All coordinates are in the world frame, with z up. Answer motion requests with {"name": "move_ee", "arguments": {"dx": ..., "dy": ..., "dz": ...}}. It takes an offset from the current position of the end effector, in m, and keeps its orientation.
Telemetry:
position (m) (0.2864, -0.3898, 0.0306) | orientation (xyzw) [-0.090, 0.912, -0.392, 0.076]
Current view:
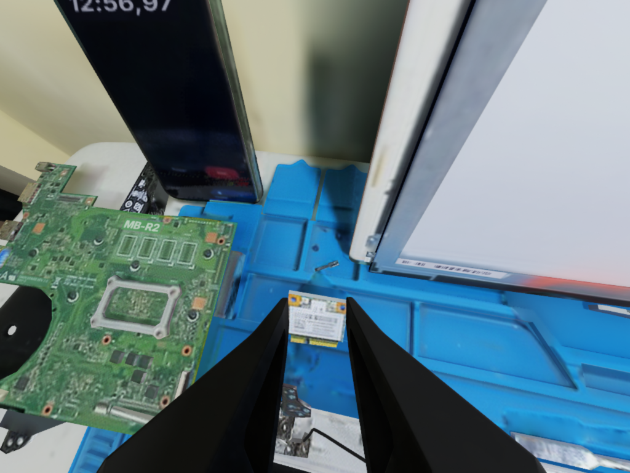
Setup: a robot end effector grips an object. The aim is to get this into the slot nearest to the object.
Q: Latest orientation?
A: [-0.090, 0.912, -0.392, 0.076]
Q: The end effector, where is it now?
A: (0.2864, -0.3898, 0.0306)
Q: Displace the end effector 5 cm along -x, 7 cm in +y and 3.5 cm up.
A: {"name": "move_ee", "arguments": {"dx": -0.0500, "dy": 0.0700, "dz": 0.0350}}
